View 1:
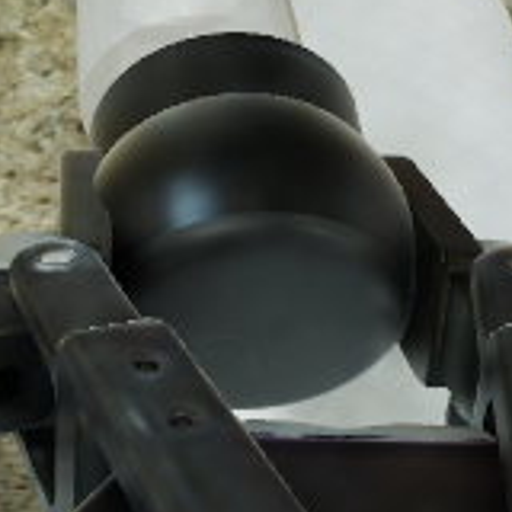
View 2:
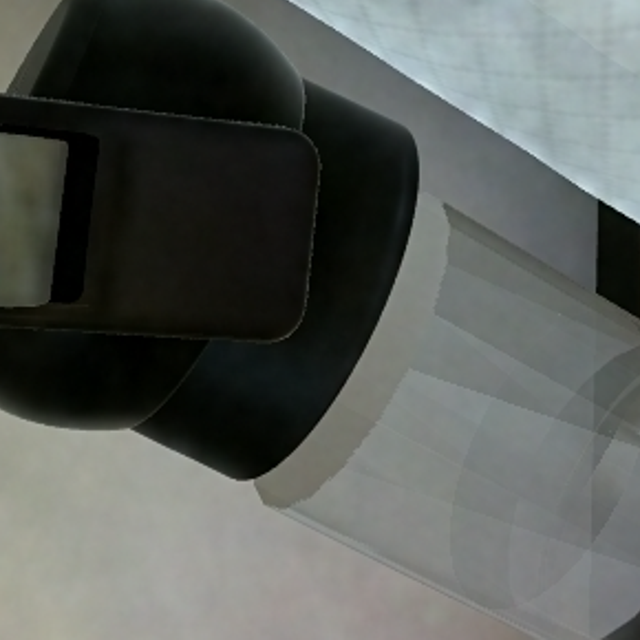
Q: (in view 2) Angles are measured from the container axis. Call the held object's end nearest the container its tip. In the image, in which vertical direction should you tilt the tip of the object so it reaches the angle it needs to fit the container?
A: Down

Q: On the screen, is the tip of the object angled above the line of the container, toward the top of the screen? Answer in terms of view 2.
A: Yes

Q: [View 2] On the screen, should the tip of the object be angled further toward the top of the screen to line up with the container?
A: No

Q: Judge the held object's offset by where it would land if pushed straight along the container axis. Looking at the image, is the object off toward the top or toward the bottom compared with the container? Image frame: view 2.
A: It's off toward the top of the image.

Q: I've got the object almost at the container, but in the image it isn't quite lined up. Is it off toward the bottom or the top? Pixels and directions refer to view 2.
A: top

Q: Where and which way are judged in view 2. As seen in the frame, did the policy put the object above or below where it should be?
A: Above

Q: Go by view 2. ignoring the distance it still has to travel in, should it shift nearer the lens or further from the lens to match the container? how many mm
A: nearer the lens, 5 mm
